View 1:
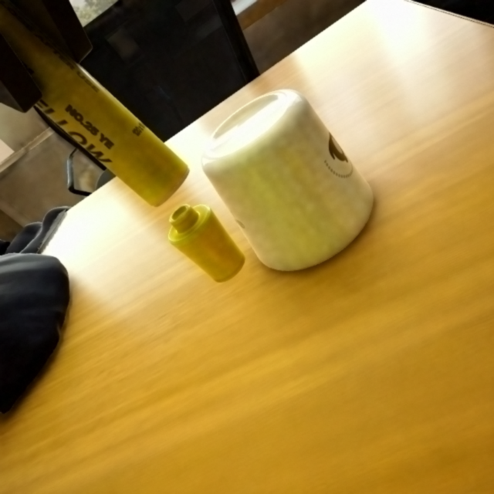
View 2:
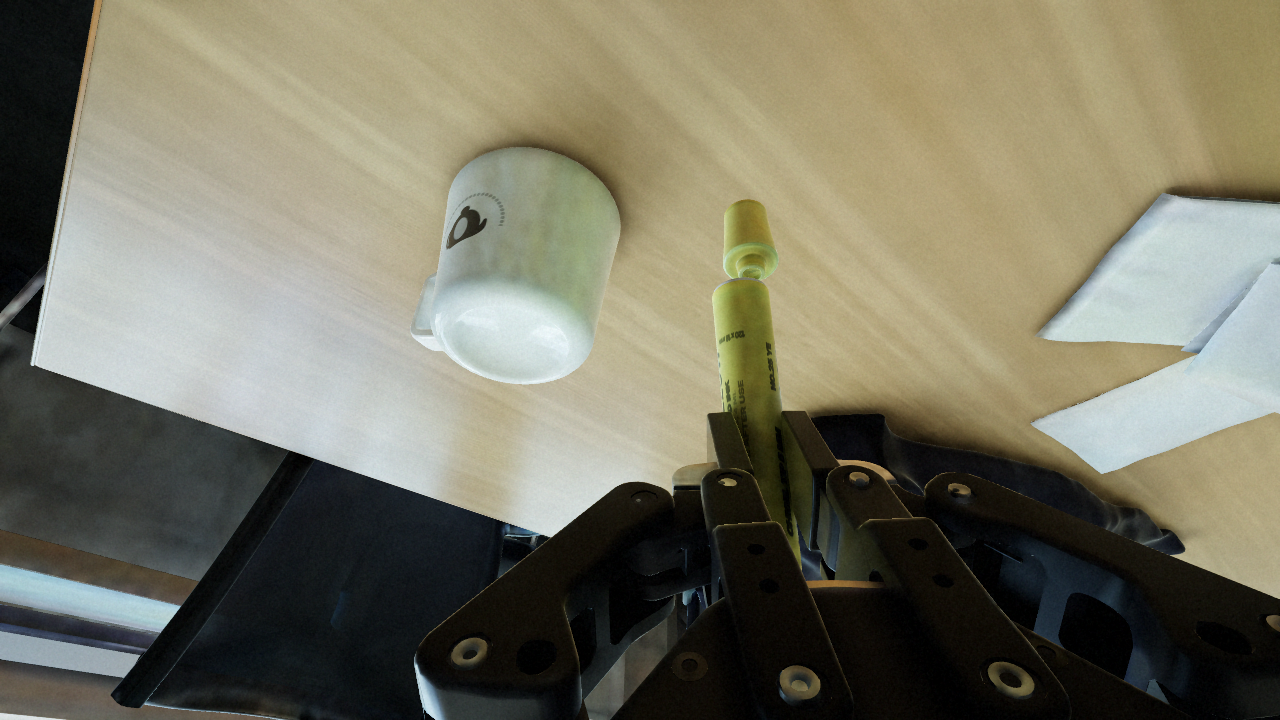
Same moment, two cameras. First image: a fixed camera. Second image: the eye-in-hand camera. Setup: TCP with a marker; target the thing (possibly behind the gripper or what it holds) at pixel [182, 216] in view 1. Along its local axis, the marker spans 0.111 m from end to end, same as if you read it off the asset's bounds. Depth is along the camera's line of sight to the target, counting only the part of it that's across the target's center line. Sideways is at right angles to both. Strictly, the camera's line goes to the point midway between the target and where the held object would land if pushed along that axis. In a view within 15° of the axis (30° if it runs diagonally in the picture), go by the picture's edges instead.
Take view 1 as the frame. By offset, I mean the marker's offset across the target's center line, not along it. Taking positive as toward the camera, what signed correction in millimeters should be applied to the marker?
+2.1 mm
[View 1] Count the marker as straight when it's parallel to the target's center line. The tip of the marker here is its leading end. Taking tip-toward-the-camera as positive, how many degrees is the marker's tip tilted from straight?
10 degrees
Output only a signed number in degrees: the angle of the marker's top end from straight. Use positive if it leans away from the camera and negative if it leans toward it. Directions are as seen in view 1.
10
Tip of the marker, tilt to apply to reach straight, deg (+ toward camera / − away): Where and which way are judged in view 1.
-10°
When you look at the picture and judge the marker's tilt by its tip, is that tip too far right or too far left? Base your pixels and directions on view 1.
The tip is too far right.
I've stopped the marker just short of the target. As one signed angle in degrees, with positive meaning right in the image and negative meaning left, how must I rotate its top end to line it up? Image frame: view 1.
6°
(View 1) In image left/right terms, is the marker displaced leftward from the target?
No
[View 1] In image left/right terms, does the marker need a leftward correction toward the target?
Yes
